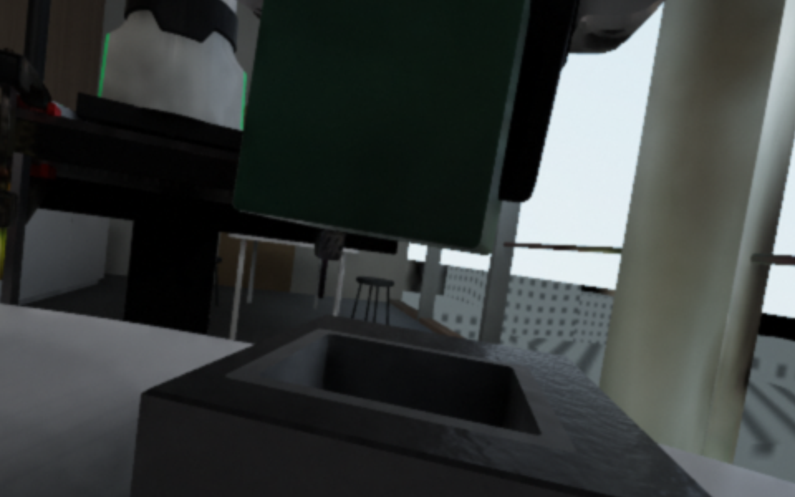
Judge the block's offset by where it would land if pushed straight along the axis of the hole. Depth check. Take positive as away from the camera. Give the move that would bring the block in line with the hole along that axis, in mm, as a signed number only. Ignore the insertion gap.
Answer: +6

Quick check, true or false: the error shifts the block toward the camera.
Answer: True

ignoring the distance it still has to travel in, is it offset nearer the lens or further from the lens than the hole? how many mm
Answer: nearer the lens, 6 mm

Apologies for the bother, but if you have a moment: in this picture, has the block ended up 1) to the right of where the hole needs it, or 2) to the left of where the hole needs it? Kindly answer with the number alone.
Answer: 2

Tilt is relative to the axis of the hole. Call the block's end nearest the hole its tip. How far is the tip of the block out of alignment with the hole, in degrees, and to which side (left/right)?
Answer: 1.9 degrees, left
